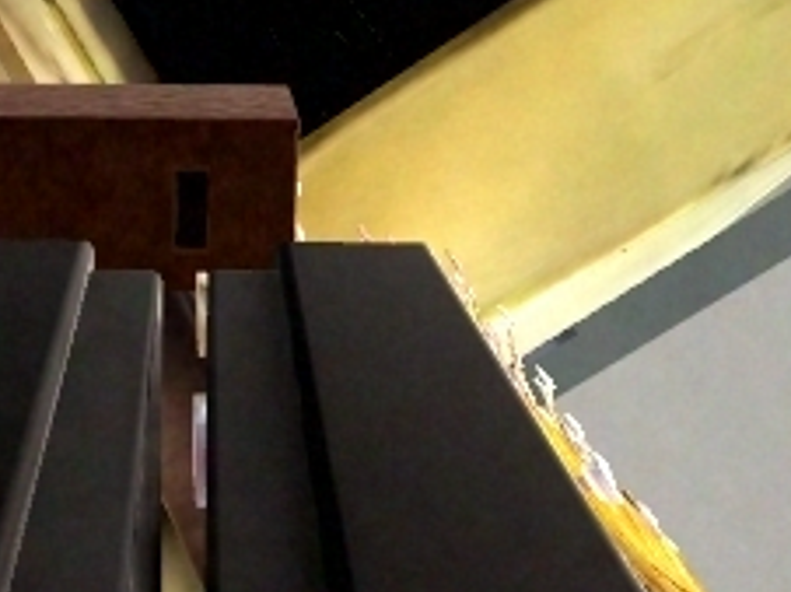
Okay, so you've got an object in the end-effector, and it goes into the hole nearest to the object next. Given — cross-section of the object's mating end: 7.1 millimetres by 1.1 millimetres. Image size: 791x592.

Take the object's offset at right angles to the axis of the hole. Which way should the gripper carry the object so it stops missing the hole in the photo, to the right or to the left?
It should carry it to the left.
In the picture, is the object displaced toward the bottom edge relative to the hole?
Yes
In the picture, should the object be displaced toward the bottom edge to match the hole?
No
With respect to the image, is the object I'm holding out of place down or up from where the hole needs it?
down
